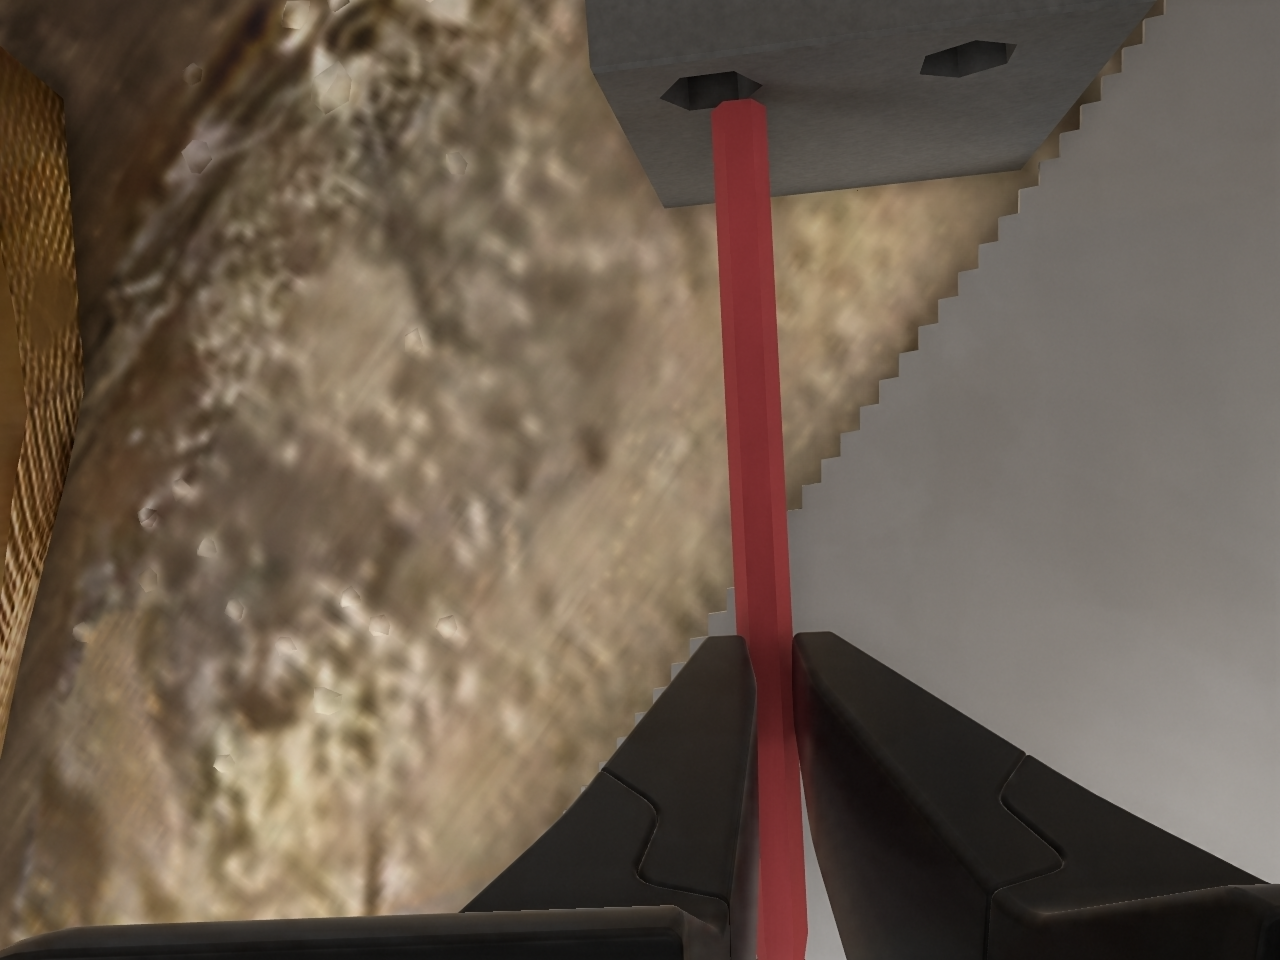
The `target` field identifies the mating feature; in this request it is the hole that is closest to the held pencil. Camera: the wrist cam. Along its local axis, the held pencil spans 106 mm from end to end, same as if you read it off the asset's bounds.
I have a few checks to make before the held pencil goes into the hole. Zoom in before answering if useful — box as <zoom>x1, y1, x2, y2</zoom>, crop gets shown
<zoom>510, 0, 910, 400</zoom>
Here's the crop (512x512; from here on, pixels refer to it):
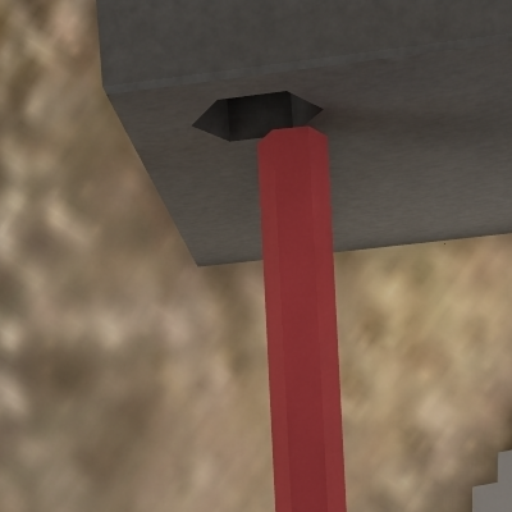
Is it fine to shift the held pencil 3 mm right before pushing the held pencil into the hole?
Not yet. That move goes the wrong way. Swing the held pencil's tail end 3° away from the camera, pivoting on its leading end. Move the held pencil 3 mm left. Then guide it straight in.
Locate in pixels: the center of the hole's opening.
(257,117)
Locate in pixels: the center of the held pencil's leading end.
(292,139)
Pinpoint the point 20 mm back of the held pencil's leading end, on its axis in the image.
(303,370)
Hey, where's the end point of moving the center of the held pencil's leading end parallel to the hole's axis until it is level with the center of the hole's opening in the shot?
(290,114)
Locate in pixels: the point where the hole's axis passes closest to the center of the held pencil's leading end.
(258,142)
